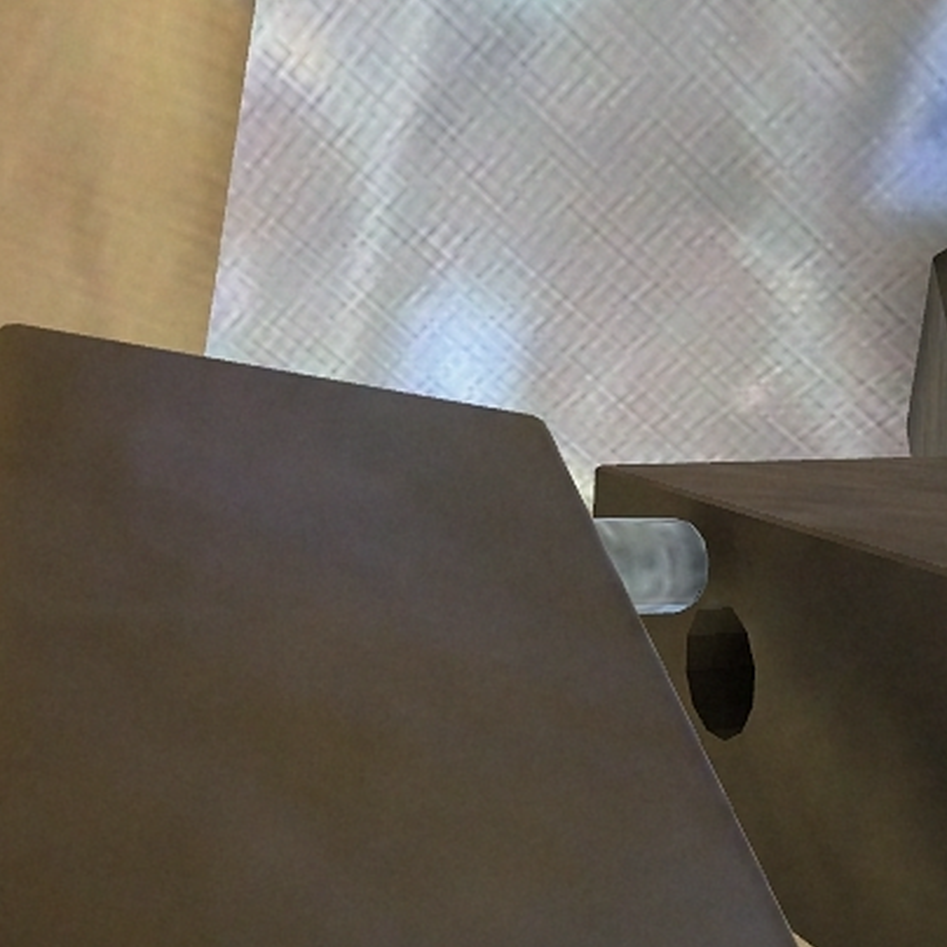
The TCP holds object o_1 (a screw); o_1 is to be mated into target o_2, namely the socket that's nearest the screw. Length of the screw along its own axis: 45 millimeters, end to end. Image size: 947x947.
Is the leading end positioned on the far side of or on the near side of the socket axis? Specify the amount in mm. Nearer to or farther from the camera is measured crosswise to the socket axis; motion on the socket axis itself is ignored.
0.5 mm to the near side
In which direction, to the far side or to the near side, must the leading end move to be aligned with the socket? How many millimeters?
0.5 mm to the far side
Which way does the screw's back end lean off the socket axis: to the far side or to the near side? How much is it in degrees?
10° to the near side
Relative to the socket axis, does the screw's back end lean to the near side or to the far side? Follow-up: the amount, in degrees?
10° to the near side
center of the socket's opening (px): [718, 669]
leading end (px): [684, 564]
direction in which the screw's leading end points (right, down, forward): [0.85, 0.00, 0.53]
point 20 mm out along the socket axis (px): [342, 700]
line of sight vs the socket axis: 61°
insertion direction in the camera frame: [0.93, -0.04, 0.37]
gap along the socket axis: 1.8 mm
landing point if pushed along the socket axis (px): [715, 563]
